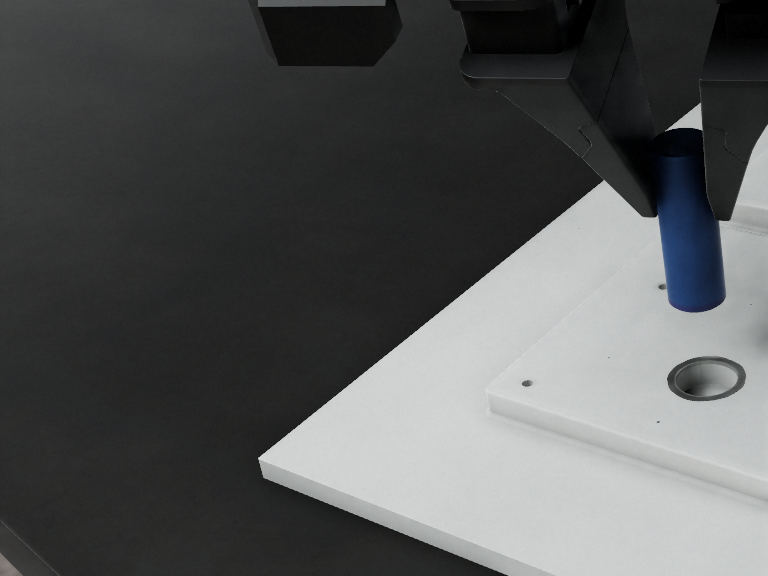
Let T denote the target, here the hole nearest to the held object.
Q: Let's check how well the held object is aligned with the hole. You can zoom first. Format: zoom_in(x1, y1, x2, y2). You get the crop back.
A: zoom_in(348, 100, 768, 520)
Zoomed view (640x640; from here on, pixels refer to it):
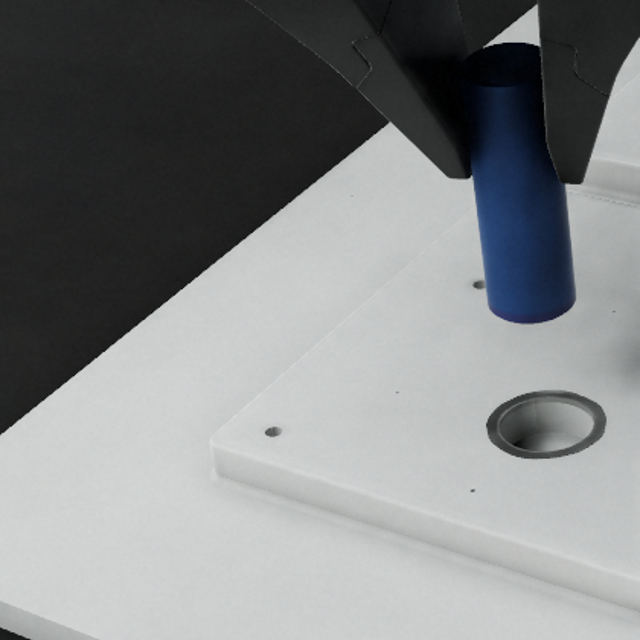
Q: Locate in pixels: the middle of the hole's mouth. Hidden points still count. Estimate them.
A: (546, 424)
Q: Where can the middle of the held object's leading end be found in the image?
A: (532, 301)
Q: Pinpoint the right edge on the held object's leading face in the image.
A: (576, 297)
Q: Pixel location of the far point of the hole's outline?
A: (543, 398)
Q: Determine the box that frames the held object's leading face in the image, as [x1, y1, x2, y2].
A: [487, 277, 576, 325]
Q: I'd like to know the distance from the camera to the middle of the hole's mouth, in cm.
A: 47.5 cm
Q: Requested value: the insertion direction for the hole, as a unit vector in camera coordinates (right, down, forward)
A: [0.17, 0.85, 0.50]
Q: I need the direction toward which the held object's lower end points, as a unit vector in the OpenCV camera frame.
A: [0.18, 0.84, 0.52]
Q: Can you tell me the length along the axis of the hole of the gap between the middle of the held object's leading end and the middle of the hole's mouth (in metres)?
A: 0.022 m
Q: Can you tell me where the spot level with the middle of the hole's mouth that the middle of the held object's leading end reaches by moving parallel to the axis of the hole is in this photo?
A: (541, 401)
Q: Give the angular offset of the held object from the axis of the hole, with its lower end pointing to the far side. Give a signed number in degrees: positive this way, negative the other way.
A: 1
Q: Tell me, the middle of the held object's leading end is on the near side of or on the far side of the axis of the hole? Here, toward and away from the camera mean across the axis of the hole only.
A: far side
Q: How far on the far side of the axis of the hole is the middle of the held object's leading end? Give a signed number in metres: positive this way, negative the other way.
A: 0.008
